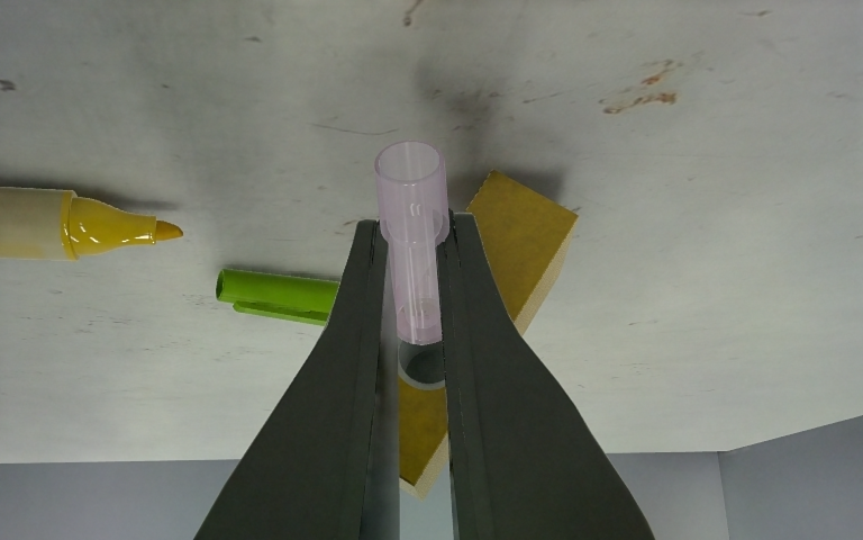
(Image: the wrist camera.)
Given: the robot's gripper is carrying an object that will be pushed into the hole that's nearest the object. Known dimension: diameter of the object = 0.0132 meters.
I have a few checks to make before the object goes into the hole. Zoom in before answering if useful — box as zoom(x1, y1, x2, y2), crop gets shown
zoom(300, 90, 650, 440)
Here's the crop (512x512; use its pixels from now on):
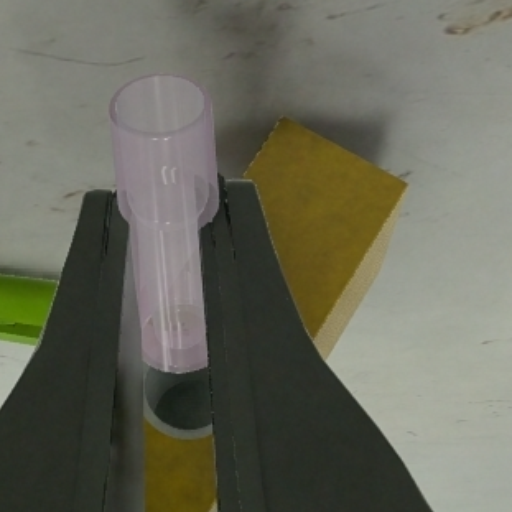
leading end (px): (180, 335)
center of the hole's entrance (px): (188, 386)
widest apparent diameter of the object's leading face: 98 px
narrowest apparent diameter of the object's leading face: 74 px
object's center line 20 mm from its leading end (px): (171, 230)
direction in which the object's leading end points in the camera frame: [0.05, 0.69, 0.72]
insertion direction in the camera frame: [0.03, 0.33, 0.94]
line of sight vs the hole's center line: 13.8°
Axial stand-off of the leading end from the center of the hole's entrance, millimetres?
Hard to tell when looking along the axis: probably 23 to 44 mm. A side view would help.
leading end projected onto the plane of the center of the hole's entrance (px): (188, 386)
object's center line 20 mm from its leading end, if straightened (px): (173, 290)
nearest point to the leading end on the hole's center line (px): (181, 335)
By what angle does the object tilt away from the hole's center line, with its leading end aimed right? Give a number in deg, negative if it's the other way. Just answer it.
1.3
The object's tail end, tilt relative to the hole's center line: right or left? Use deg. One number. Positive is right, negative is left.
-1.3
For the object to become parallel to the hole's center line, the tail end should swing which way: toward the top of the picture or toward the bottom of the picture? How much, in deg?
24.7° down
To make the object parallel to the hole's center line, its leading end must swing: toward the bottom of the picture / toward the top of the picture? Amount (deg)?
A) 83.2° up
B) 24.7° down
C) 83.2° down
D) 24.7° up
D
